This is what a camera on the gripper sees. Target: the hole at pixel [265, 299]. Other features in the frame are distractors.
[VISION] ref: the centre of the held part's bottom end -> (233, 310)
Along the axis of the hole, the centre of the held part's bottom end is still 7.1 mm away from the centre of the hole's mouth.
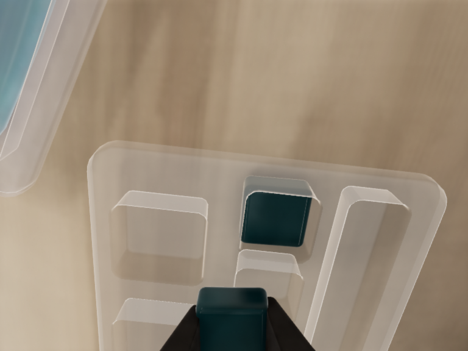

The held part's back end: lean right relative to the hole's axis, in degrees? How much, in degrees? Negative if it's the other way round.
0
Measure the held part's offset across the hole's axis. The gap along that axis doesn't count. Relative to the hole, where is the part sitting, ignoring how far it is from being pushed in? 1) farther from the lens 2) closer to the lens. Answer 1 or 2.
2
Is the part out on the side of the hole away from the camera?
No
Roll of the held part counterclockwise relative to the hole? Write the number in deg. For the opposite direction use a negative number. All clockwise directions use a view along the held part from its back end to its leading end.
7
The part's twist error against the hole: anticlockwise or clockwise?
The twist error is anticlockwise.
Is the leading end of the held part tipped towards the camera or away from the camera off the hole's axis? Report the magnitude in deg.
Away, 1°
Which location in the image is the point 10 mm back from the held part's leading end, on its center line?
(232, 336)
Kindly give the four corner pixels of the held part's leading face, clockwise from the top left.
(199, 283), (266, 284), (264, 334), (202, 333)
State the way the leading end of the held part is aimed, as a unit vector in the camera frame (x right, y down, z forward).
[0.03, -0.40, 0.92]
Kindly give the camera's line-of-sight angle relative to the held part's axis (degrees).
45°
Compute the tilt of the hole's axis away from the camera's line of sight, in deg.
44°
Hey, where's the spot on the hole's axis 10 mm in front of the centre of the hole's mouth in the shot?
(267, 323)
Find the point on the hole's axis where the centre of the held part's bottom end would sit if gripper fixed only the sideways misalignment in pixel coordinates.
(267, 316)
